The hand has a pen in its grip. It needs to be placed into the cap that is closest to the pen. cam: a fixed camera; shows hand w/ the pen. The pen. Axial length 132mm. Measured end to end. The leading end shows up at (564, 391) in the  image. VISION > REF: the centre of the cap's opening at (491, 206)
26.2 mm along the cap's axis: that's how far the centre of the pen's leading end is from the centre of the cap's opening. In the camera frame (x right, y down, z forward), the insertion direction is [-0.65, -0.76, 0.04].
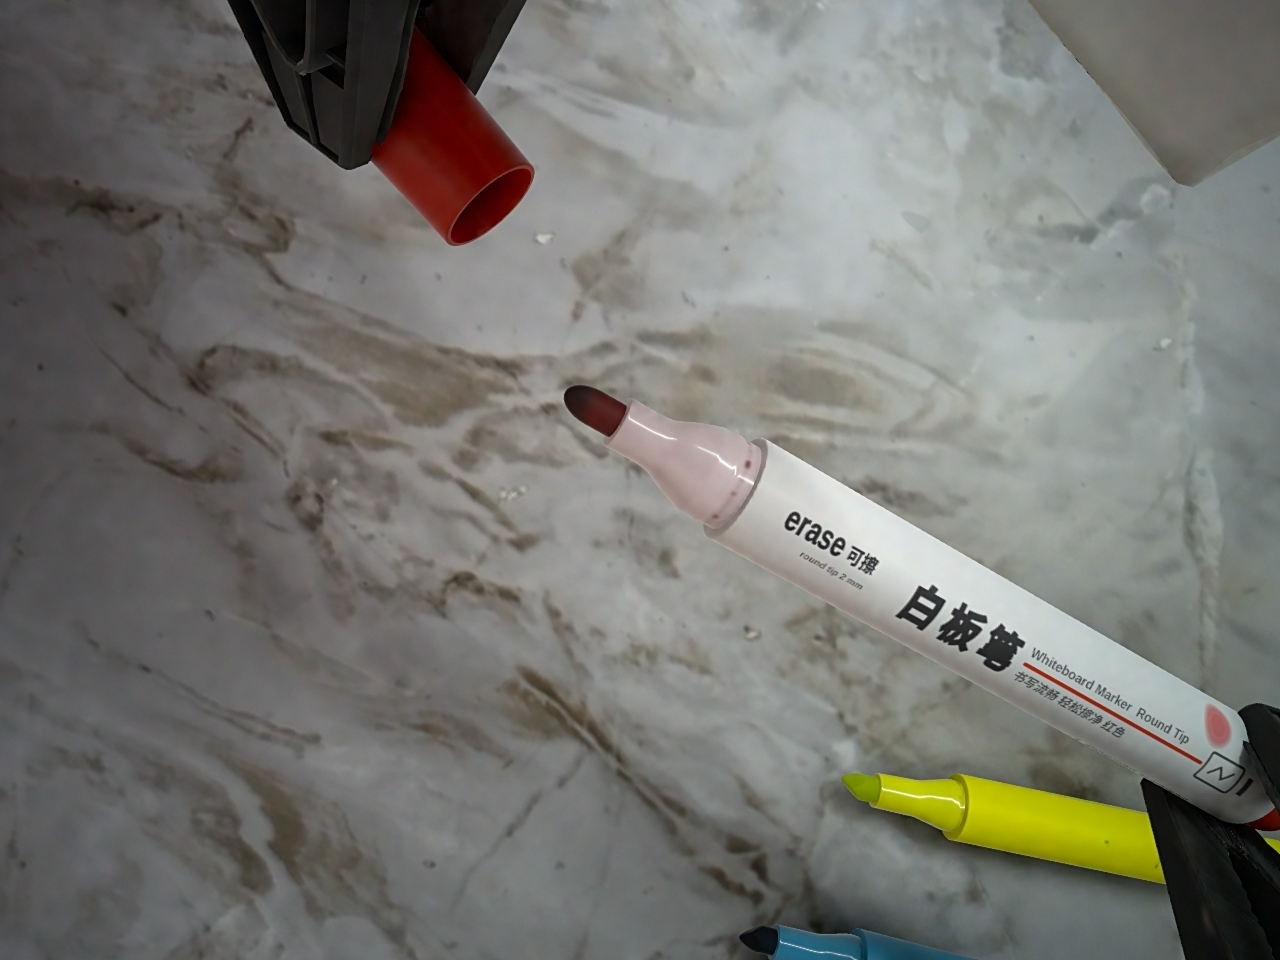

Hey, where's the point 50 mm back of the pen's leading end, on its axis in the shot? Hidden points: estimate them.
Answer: (871, 564)
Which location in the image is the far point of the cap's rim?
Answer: (500, 219)
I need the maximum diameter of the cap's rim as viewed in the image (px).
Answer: 100 px
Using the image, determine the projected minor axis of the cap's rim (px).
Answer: 33 px
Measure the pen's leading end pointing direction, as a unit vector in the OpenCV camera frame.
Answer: [-0.85, -0.47, -0.25]
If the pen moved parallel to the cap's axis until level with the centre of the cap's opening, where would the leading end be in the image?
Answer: (434, 240)
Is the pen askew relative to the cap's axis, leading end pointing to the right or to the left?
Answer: left
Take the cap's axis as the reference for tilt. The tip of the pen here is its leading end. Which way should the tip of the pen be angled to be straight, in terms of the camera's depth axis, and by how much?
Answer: Away from the camera, 18°
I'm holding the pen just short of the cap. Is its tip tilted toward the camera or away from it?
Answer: Toward the camera.
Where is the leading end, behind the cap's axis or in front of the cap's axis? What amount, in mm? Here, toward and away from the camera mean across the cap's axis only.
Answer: in front, 5 mm
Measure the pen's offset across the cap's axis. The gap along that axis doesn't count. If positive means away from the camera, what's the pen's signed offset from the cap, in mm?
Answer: -5 mm
